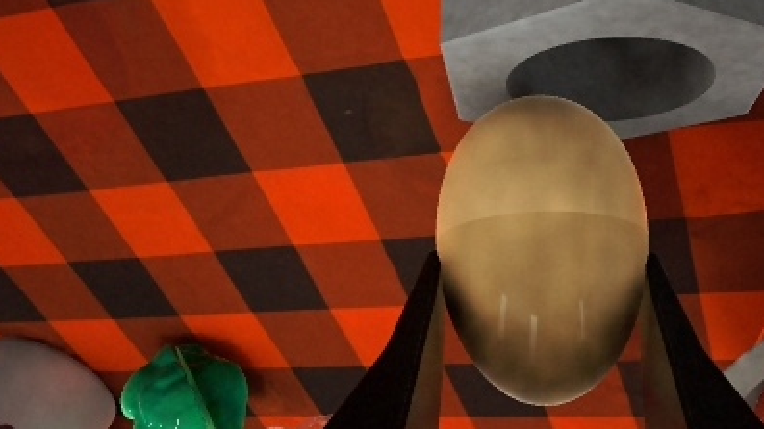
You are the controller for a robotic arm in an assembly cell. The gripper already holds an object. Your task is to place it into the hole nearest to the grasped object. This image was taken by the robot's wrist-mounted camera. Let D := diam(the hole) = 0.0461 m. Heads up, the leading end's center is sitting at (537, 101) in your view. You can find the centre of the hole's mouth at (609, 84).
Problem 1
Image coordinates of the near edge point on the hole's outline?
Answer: (612, 36)
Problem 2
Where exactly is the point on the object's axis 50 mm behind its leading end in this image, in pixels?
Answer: (544, 327)
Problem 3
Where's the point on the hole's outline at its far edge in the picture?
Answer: (607, 121)
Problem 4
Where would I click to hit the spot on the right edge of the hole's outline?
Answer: (715, 79)
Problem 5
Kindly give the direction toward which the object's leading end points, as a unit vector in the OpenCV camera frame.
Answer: [-0.03, -0.94, 0.35]
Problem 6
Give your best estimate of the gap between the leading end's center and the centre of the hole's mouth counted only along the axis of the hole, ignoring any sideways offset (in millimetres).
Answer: 1.6 mm
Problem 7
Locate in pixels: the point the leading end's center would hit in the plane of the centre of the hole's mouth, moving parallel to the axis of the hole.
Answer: (537, 95)
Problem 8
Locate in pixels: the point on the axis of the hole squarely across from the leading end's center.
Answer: (610, 91)
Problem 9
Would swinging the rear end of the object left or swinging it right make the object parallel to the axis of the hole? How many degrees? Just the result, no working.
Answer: 0 degrees
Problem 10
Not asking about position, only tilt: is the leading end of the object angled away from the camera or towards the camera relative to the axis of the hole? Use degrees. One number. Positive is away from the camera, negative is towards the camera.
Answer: -1
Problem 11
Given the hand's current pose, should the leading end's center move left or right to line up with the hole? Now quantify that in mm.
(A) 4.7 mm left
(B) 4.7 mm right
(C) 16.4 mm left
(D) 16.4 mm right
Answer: D
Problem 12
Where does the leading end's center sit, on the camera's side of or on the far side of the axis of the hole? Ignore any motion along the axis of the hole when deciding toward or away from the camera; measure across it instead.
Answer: Far side
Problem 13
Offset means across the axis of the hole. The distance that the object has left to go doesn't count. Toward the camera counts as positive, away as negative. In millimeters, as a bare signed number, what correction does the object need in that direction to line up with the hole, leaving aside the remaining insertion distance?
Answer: 4.4
